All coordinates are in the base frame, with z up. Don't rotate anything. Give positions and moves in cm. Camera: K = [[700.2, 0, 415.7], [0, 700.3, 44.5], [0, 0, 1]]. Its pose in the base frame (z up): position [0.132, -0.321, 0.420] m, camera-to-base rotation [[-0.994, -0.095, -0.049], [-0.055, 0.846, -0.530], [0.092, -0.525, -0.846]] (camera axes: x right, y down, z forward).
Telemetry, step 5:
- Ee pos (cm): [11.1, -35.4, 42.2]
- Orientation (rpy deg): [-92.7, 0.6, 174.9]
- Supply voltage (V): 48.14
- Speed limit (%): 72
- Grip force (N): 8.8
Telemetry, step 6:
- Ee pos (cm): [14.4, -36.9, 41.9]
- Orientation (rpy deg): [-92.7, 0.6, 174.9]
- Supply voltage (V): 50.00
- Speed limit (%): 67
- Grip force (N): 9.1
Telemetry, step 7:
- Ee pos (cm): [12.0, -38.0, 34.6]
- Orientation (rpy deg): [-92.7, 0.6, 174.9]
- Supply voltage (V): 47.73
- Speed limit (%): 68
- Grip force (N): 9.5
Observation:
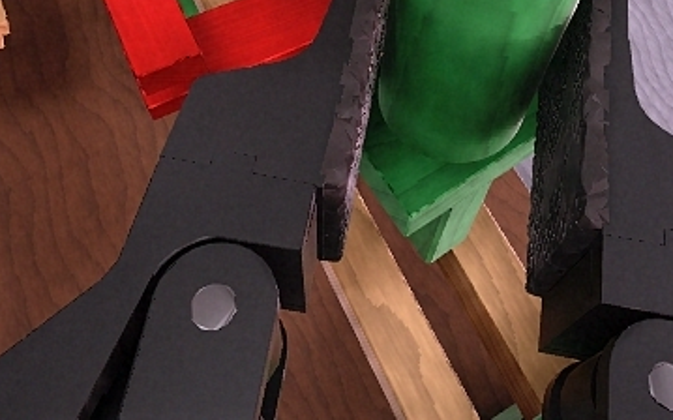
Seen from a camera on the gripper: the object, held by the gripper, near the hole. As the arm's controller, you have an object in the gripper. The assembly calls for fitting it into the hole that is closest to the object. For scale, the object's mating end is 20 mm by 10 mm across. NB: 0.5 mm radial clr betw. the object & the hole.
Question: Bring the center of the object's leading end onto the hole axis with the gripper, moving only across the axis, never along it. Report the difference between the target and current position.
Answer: [0.3, 0.0, 0.0]
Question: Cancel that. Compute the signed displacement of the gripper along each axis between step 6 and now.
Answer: [-2.4, -1.1, -7.3]
